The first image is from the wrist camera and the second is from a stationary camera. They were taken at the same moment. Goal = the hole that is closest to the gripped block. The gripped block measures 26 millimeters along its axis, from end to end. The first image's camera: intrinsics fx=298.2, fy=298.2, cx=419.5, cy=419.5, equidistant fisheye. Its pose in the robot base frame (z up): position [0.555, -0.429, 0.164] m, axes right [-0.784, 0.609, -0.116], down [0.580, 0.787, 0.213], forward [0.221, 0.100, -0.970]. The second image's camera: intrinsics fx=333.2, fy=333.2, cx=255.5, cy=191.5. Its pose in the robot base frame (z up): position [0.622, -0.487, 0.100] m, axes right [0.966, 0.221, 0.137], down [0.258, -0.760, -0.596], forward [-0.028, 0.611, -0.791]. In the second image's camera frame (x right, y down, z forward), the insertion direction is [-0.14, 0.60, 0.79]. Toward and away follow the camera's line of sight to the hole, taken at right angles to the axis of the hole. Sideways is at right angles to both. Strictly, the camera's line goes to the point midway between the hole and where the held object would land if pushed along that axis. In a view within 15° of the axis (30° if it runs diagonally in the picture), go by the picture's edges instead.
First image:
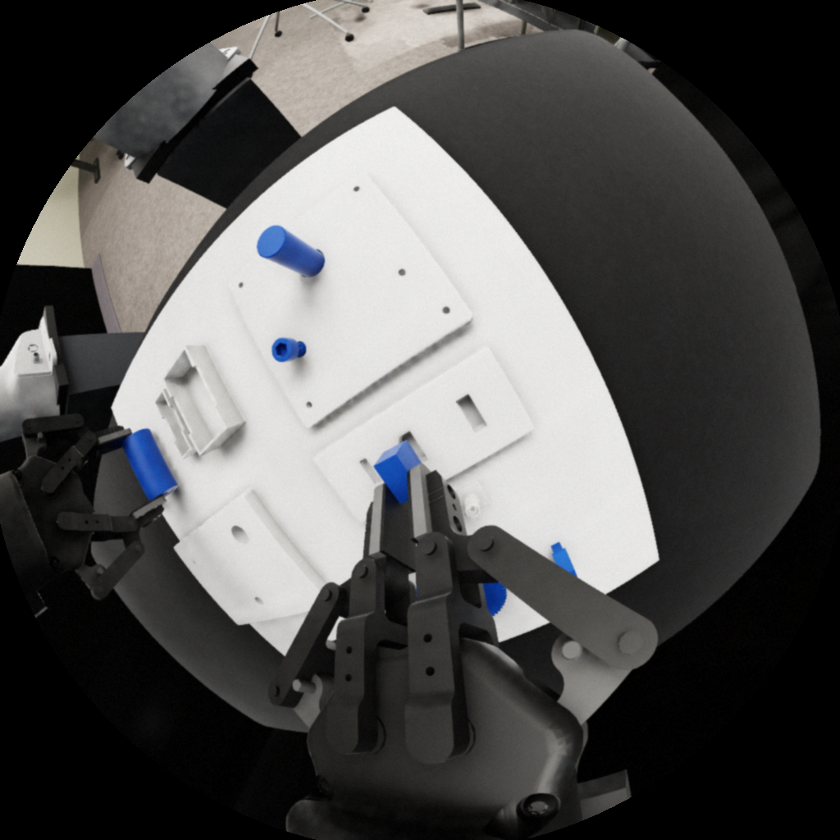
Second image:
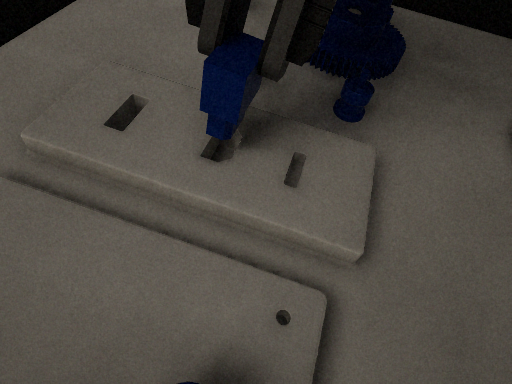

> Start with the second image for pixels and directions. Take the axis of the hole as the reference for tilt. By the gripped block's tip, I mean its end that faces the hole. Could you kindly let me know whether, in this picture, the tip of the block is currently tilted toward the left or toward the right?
The tip is tilted toward the left.
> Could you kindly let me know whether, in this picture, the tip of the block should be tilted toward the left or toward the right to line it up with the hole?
The tip should be tilted toward the right.
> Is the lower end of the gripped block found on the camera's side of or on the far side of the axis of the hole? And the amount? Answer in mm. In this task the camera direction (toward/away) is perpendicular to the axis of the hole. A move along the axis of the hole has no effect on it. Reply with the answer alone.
far side, 0.5 mm
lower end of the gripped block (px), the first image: (409, 456)
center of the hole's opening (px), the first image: (411, 450)
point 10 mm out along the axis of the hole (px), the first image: (408, 456)
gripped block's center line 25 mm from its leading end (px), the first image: (398, 479)
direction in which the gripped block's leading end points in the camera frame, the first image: [0.15, -0.27, 0.95]
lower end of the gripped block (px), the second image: (226, 123)
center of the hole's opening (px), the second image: (223, 142)
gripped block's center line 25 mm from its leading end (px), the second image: (239, 55)
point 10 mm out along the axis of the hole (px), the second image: (225, 121)
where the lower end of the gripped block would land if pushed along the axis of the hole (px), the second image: (225, 141)
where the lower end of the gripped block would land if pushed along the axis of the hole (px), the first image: (411, 451)
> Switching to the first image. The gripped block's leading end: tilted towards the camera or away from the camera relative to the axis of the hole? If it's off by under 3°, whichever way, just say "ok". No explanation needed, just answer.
towards
